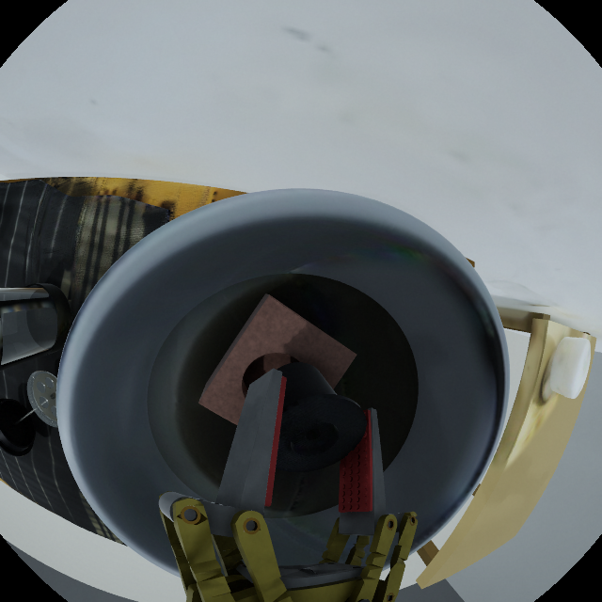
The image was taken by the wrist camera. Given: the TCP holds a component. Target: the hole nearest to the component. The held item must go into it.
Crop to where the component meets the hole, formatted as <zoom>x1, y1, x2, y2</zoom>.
<zoom>210, 290, 360, 440</zoom>
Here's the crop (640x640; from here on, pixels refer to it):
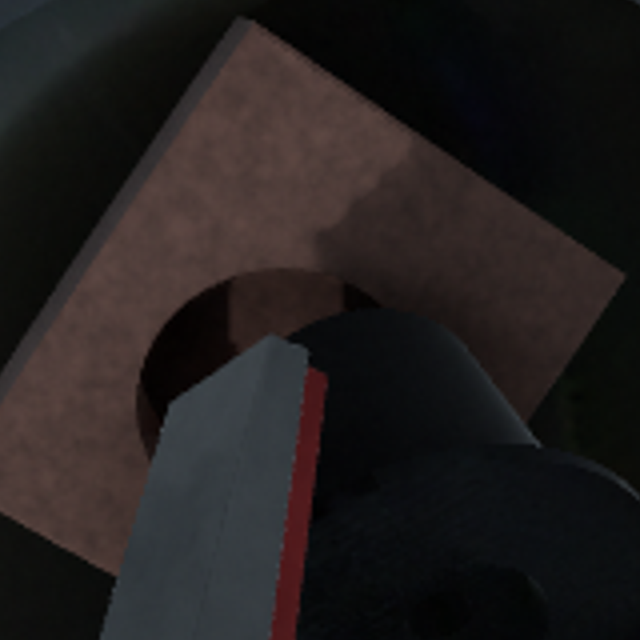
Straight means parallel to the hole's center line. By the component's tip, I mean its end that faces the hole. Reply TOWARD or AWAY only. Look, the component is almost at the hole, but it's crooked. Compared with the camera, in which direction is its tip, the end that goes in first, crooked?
TOWARD
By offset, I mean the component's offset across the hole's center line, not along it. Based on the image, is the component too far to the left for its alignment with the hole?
No
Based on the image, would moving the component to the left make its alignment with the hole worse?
No
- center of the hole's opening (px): [281, 406]
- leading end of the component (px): [360, 415]
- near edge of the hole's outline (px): [228, 278]
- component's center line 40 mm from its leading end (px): [437, 611]
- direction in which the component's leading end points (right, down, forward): [-0.24, -0.30, 0.92]
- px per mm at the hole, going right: 6.7
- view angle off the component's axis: 39 deg
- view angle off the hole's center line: 22 deg
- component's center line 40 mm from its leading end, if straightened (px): [424, 542]
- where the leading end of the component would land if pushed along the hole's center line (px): [351, 398]
